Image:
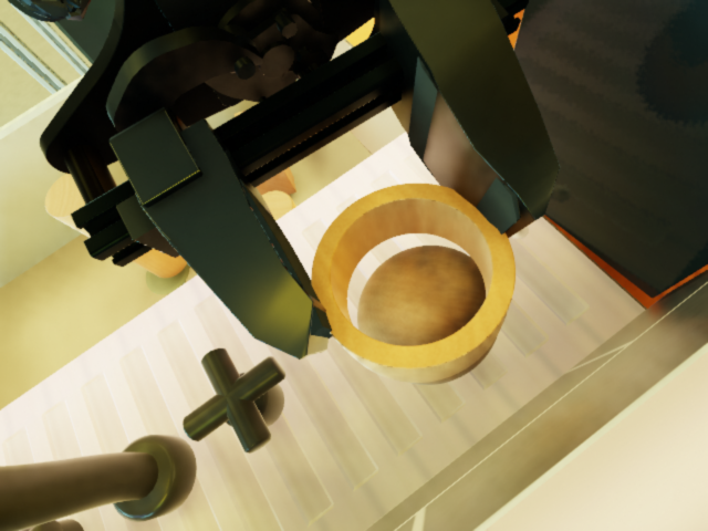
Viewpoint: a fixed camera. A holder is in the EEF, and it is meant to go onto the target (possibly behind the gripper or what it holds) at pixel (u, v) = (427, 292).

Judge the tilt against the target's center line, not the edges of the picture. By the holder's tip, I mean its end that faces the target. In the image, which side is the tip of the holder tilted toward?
Right
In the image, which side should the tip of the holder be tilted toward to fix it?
Left
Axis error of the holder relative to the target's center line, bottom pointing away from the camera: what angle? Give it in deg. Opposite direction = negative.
-3
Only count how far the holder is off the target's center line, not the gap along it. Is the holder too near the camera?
Yes
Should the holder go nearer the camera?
No
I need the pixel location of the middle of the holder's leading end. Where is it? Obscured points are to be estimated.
(414, 293)
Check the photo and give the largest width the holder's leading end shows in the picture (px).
176
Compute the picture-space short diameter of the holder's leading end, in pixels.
164
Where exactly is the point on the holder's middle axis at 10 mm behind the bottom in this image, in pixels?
(410, 276)
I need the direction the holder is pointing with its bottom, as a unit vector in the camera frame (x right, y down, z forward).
[0.21, 0.42, 0.88]
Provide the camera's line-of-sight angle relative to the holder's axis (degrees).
21
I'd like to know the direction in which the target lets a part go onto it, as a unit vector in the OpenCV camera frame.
[0.18, 0.37, 0.91]
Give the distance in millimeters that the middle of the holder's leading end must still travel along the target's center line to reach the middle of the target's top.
7.8 mm
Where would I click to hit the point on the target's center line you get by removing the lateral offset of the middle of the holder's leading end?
(427, 282)
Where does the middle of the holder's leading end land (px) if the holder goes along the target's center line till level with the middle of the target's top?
(415, 303)
